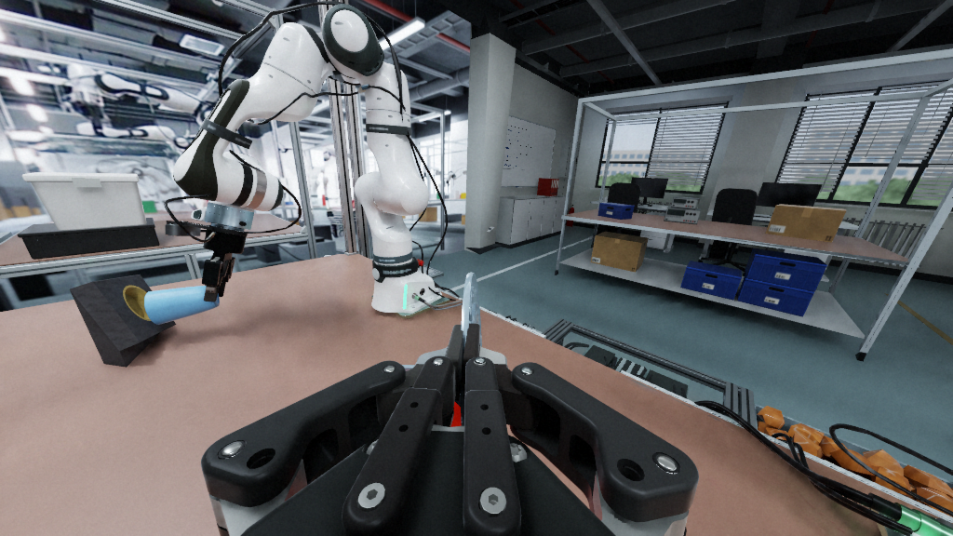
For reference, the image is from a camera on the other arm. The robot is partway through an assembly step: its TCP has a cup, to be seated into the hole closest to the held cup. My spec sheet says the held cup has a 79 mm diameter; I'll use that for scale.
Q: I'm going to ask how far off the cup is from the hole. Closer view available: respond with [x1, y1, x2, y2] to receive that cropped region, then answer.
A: [90, 250, 210, 370]
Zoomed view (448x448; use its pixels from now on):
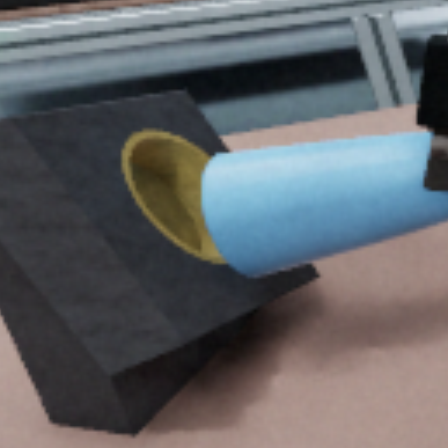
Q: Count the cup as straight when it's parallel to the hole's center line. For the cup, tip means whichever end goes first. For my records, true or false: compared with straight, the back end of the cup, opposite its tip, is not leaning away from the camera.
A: False
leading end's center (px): (239, 215)
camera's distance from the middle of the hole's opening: 99.9 cm
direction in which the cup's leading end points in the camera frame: [-0.85, 0.21, -0.48]
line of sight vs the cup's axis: 70°
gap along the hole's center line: 12.6 mm
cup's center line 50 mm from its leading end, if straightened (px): (338, 178)
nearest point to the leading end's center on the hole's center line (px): (219, 187)
